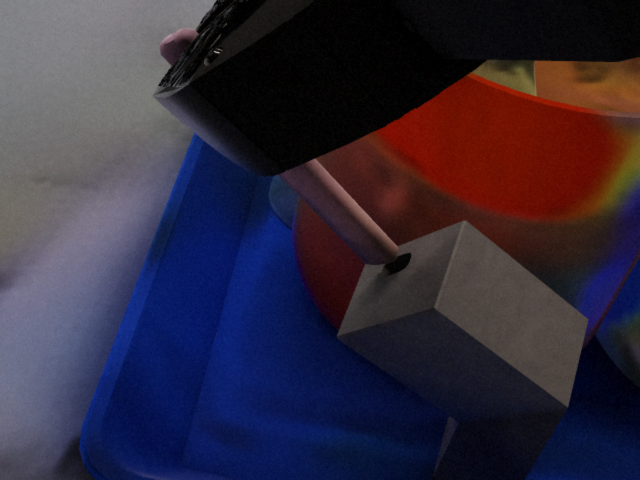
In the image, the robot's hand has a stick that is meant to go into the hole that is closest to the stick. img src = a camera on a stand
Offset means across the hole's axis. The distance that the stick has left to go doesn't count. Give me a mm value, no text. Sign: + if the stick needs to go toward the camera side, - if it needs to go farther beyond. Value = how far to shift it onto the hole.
1.6

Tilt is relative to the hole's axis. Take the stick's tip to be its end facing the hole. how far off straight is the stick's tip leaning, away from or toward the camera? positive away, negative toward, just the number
+9°

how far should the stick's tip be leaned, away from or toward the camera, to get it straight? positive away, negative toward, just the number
-9°

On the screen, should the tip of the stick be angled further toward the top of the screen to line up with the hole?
Yes

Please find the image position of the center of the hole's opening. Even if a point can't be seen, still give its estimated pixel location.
[395, 265]

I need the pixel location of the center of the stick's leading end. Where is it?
[384, 259]

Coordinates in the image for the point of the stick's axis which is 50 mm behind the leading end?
[272, 141]

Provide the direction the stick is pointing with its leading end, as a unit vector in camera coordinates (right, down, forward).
[0.61, 0.61, 0.50]

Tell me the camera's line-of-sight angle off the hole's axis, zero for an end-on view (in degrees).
64°

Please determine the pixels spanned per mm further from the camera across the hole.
1.6

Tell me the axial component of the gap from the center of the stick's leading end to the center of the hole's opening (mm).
3.1 mm

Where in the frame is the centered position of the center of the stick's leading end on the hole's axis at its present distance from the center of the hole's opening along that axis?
[387, 259]
